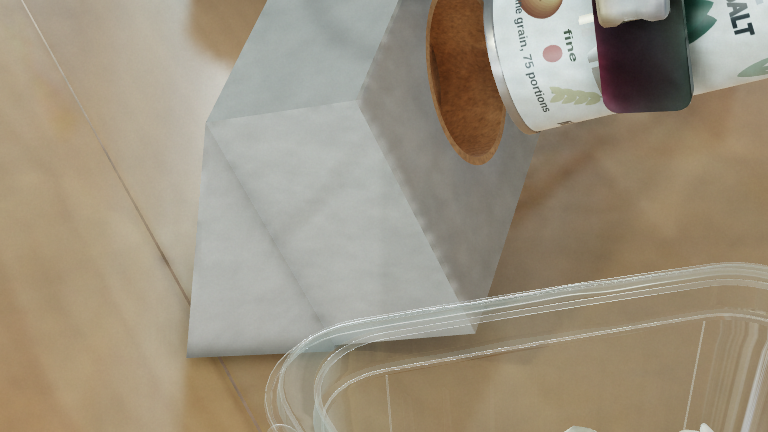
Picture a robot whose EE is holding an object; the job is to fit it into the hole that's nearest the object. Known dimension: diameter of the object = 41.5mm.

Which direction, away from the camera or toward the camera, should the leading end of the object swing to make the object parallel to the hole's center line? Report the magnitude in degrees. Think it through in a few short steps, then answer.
Leading end at (511, 57)
50 mm back along its center line: (696, 12)
If it were straight, that would be at (694, 30)
The difference has a component of 6.7 px away from the camera
At about 1.18 px/mm, that's 6.7 / 1.18 = 5.7 mm
Its tail end leans asin(5.7 / 50) = 7° that way, so its leading end points toward the camera
=> Away, 7°

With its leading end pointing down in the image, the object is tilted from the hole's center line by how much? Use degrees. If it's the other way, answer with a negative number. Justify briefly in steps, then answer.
Leading end at (511, 57)
50 mm back along its center line: (696, 12)
If it were straight, that would be at (694, 30)
The difference has a component of 17.4 px up in the image
At about 3.98 px/mm, that's 17.4 / 3.98 = 4.4 mm
Its tail end leans asin(4.4 / 50) = 5° that way, so its leading end points down in the image
=> 5

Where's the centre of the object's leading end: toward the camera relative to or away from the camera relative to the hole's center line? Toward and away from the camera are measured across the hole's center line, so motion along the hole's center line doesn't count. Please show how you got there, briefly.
Leading end at (511, 57), hole at (467, 71)
Gap along the axis ≈ 11.5 mm
Pushed straight in, it lands at (471, 64)
Its miss has a component of 5.0 px away from the camera
Scale that way ≈ 1.53 px/mm
Offset = 5.0 / 1.53 = 3.3 mm
=> Away

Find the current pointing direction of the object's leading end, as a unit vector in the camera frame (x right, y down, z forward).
[-0.91, 0.20, 0.35]
